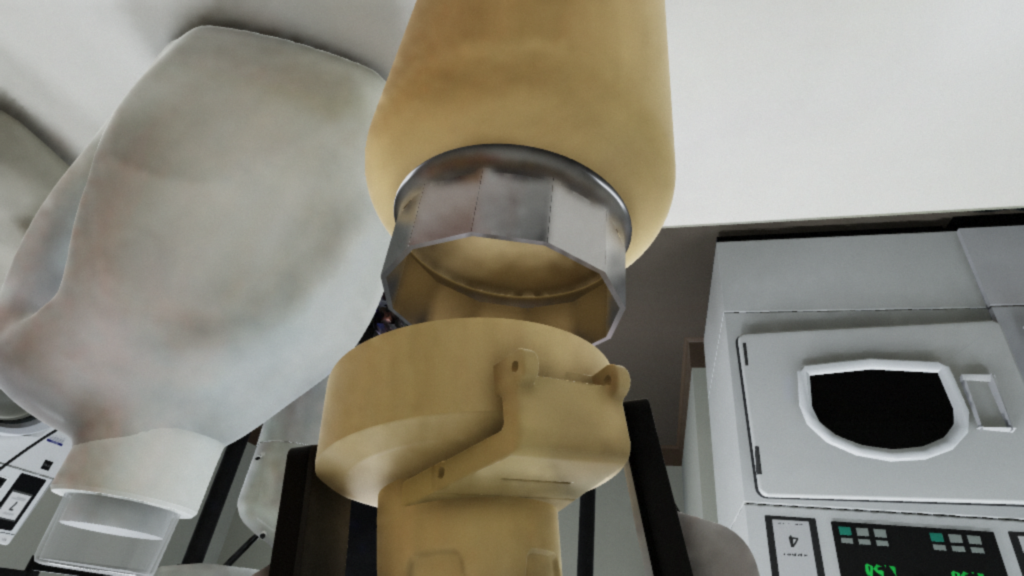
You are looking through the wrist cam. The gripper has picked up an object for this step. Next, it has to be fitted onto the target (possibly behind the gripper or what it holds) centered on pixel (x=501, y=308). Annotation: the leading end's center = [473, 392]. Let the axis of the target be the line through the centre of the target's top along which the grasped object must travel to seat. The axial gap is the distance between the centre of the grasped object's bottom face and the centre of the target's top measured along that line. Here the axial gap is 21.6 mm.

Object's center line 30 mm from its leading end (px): [475, 521]
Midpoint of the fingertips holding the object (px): [471, 410]
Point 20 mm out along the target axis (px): [491, 380]
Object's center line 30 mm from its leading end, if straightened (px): [452, 522]
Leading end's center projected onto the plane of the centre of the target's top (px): [484, 317]
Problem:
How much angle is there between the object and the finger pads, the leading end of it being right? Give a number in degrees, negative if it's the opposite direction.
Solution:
1.5
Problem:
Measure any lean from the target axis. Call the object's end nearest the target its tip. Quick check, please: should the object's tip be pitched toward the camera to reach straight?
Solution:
Yes
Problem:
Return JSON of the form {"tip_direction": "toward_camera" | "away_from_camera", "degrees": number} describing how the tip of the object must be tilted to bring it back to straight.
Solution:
{"tip_direction": "toward_camera", "degrees": 4.3}
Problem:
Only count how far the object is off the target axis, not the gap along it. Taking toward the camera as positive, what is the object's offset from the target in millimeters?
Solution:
-5.7 mm
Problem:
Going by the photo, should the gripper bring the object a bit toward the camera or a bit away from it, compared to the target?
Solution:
A bit toward the camera, 5.7 mm.
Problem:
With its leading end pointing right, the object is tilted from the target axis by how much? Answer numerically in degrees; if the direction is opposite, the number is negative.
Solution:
-9.1
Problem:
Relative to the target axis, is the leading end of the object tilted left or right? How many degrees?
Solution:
Left, 9.1°
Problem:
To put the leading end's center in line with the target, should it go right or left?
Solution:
Right
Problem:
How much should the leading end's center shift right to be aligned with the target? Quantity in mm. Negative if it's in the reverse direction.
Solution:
4.0
